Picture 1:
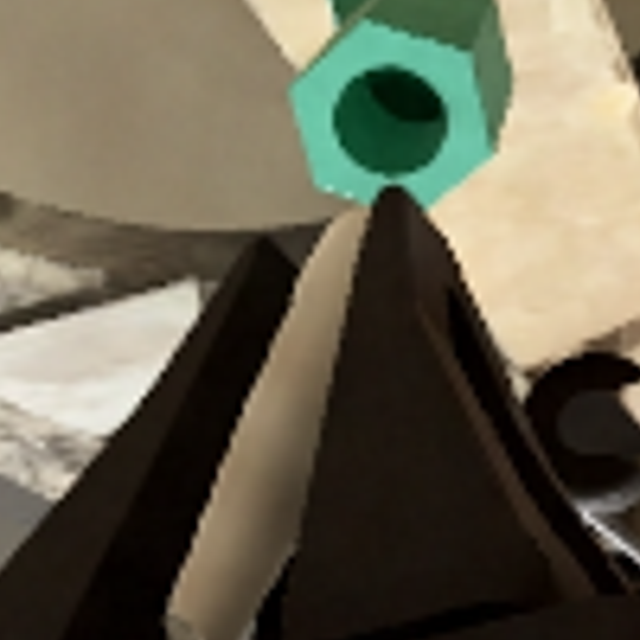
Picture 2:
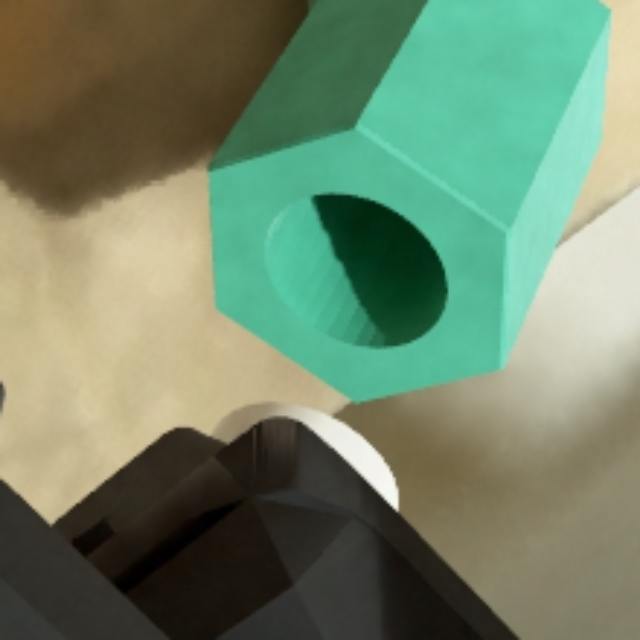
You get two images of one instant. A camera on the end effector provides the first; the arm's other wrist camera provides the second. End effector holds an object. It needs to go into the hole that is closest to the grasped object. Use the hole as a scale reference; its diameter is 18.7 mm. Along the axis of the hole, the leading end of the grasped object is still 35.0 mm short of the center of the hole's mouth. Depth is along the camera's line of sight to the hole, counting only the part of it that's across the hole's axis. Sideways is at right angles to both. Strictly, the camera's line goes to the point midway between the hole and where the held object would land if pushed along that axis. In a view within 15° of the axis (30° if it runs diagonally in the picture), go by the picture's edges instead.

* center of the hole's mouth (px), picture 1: (389, 122)
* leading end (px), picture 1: (379, 263)
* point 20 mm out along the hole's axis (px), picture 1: (367, 164)
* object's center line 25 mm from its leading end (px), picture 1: (339, 344)
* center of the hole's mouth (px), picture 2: (355, 272)
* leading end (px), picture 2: (301, 479)
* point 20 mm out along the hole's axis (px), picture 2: (284, 404)
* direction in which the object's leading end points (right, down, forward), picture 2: [0.28, -0.60, 0.75]
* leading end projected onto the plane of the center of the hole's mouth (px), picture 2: (427, 232)
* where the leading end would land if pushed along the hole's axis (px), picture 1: (417, 175)
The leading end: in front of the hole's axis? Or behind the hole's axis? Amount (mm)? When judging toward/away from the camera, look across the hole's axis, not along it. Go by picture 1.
6.2 mm behind
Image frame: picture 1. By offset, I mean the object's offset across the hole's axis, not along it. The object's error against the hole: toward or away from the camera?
Away
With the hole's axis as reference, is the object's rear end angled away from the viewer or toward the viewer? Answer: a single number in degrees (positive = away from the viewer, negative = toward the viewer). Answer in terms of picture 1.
0
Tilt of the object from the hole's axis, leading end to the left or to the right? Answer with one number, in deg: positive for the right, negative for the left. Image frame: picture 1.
1
